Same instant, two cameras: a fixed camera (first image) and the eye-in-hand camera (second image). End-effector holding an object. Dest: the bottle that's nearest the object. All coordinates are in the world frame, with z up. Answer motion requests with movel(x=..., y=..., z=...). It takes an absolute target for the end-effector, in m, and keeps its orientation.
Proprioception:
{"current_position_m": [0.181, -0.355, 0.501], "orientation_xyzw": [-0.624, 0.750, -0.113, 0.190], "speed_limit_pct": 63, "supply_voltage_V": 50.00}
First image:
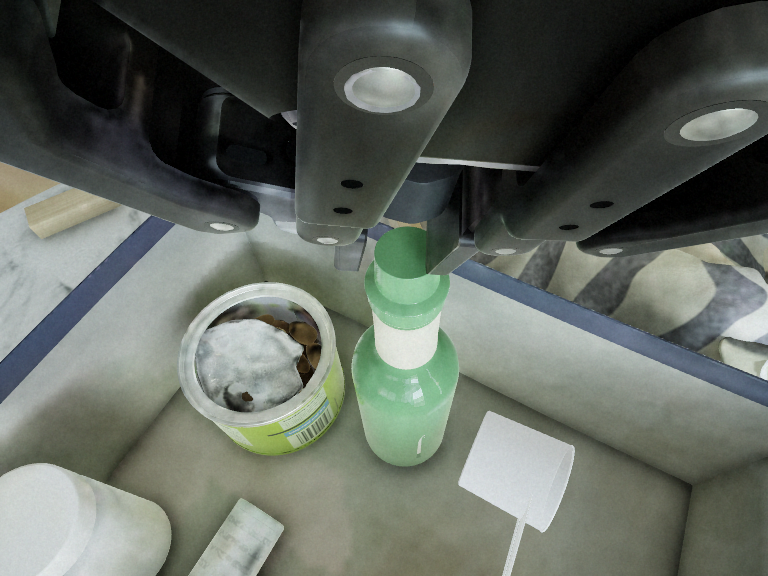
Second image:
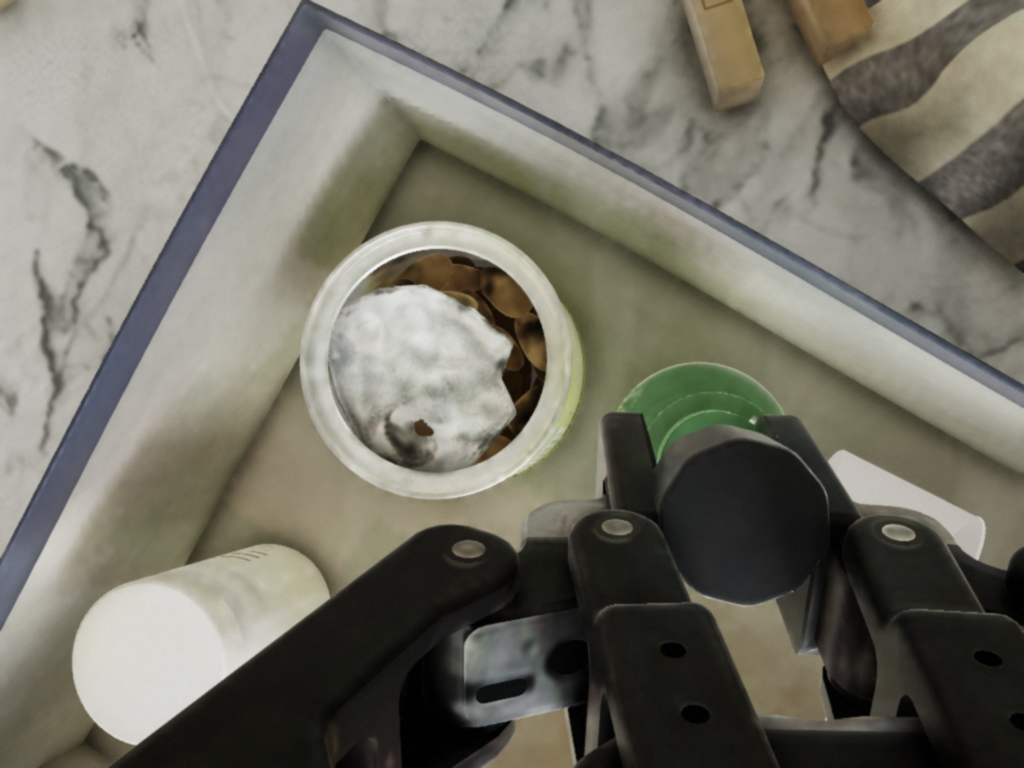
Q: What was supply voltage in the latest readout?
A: 50.00 V
